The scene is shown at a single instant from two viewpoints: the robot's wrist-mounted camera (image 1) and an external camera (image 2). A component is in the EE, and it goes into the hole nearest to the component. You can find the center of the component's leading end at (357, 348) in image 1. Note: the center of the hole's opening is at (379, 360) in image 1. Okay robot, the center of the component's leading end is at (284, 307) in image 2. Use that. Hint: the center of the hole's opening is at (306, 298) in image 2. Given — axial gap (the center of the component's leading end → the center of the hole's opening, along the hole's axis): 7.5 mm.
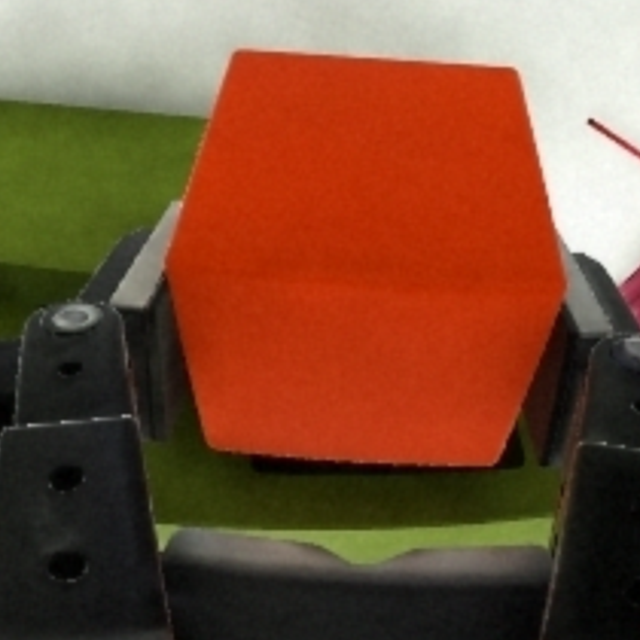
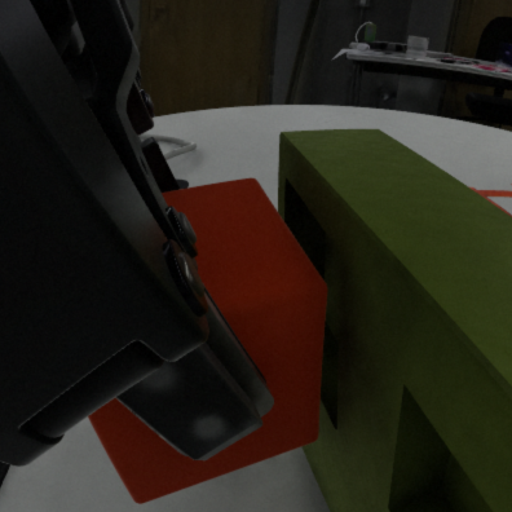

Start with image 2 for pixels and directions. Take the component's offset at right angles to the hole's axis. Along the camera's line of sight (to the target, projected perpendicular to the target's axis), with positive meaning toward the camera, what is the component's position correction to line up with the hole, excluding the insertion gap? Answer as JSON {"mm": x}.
{"mm": -6.2}
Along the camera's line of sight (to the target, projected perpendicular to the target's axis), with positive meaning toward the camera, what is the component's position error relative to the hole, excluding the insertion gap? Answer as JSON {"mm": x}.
{"mm": 6.2}
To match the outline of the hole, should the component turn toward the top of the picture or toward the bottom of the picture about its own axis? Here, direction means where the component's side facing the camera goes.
up
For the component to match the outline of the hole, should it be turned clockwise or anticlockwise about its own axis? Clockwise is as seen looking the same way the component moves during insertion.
anticlockwise
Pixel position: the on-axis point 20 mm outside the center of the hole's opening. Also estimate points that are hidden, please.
(232, 312)
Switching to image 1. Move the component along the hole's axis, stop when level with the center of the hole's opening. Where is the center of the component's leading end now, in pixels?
(351, 370)
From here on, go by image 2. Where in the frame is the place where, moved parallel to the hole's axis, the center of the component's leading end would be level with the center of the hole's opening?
(313, 302)
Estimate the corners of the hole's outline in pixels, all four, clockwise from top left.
(285, 176), (342, 255), (337, 433), (286, 324)
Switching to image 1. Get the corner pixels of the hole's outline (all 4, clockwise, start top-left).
(252, 260), (477, 269), (527, 467), (250, 473)
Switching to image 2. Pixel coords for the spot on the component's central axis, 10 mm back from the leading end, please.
(246, 317)
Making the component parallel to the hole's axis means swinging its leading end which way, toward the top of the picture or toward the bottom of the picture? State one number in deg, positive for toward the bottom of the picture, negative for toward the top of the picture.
+3
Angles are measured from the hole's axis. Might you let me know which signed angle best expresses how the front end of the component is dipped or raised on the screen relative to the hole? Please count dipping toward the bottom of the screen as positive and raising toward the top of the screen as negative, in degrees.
-3°
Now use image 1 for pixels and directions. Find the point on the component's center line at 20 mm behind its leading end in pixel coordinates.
(362, 281)
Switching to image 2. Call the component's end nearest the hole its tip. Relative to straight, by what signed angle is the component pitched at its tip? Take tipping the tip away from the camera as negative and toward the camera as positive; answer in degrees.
-5°
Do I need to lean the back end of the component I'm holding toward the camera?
No.
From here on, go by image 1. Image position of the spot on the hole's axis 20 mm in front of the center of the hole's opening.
(398, 299)
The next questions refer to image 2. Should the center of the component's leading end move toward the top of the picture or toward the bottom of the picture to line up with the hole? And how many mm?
1.2 mm up
